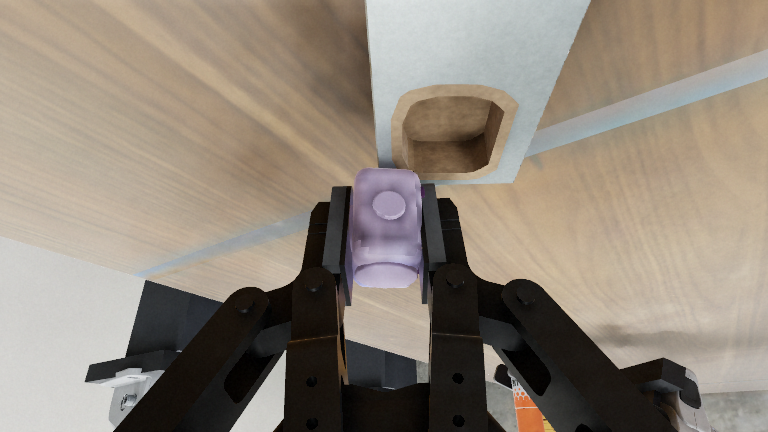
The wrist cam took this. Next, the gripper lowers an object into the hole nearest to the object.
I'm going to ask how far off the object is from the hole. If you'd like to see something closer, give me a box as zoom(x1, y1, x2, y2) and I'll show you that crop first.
zoom(180, 50, 520, 390)
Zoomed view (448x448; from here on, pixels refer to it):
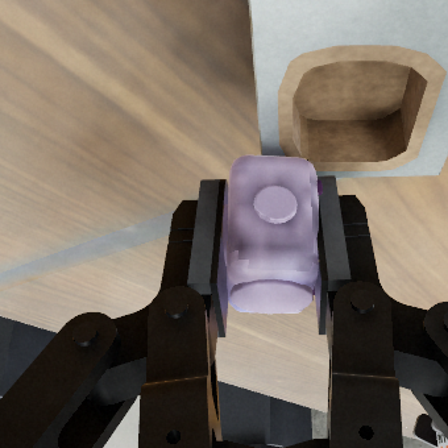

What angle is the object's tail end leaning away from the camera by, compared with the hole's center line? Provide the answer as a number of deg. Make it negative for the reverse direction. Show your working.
If it were straight, the object would be seen about 58° from end-on
It's seen about 57° from end-on
Its tail end leans 58 - 57 = 1° towards the camera, so its leading end points away from the camera
So: -1

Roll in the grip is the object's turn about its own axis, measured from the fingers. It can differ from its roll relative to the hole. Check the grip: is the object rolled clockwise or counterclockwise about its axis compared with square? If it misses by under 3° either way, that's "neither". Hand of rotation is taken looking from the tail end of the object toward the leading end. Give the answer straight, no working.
Clockwise

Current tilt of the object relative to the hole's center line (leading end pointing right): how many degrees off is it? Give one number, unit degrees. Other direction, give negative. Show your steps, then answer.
Leading end at [270, 183]
30 mm back along its center line: [271, 284]
If it were straight, that would be at [270, 285]
The difference has a component of 0.8 px right
At about 3.98 px/mm, that's 0.8 / 3.98 = 0.2 mm
Its tail end leans asin(0.2 / 30) = 0° that way
So: 0

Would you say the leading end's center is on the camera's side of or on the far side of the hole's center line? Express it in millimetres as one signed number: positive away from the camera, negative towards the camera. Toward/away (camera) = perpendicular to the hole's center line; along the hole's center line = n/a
+21.8

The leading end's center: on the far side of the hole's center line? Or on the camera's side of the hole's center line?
Far side

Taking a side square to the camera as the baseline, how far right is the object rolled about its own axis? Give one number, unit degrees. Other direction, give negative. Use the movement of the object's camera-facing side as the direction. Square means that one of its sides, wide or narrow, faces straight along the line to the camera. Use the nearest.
+4
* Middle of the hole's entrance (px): [354, 118]
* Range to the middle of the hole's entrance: 14.3 cm
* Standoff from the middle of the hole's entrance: 4.0 mm
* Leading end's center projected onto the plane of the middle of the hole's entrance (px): [269, 171]
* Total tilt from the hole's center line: 2°
